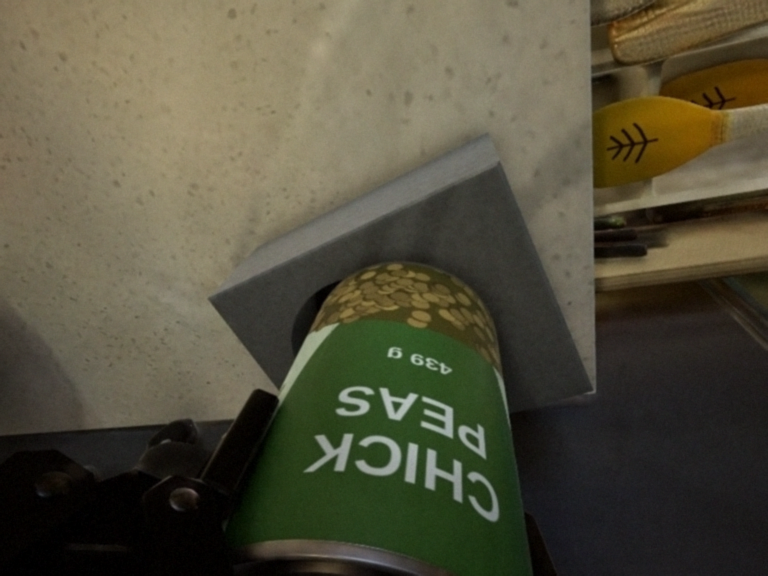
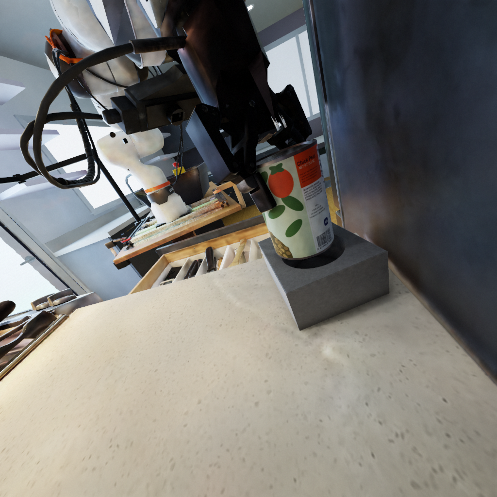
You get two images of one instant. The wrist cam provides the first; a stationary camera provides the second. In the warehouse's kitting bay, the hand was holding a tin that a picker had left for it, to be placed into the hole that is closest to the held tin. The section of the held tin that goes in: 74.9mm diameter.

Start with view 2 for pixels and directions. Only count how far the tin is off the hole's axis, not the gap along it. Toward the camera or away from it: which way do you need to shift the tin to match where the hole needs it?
Toward
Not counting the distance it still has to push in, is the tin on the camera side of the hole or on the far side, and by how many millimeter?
On the far side, 14.5 mm.
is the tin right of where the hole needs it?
no
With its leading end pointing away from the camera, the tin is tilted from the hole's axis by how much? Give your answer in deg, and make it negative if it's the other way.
-0.1
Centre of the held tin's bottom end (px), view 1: (404, 341)
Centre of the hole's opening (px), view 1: (375, 353)
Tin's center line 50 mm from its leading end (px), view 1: (389, 432)
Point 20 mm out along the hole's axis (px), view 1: (367, 384)
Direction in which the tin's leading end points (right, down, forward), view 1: [0.14, -0.48, 0.87]
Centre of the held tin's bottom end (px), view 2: (303, 242)
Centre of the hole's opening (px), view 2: (311, 249)
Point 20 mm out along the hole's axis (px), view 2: (307, 235)
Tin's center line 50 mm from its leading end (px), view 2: (293, 207)
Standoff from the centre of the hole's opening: 2.9 mm
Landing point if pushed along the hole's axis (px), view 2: (303, 244)
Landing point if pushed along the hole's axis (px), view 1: (405, 337)
